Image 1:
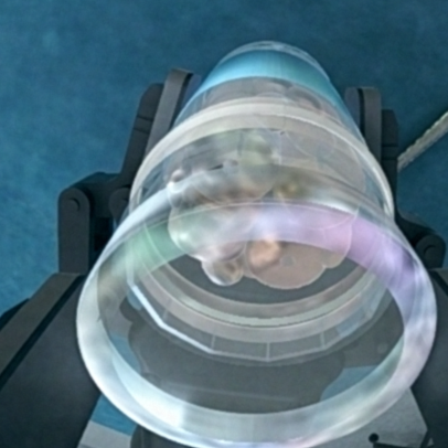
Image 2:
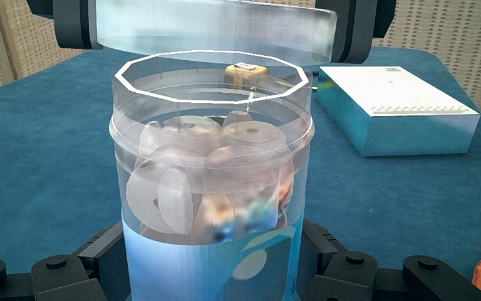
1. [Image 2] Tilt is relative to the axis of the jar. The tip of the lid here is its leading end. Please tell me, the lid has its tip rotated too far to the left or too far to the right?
Too far to the left.

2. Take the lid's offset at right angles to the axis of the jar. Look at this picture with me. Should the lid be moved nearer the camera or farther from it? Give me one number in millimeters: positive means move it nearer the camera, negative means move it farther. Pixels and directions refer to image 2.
-3.4 mm

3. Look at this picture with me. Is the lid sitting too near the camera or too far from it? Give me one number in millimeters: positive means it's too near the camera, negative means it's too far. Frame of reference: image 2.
+3.4 mm

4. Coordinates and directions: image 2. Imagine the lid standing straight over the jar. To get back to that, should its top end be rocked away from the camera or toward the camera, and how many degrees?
Toward the camera, 7.2 degrees.

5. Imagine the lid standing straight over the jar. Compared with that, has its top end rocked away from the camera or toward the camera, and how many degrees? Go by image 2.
Away from the camera, 7.2 degrees.
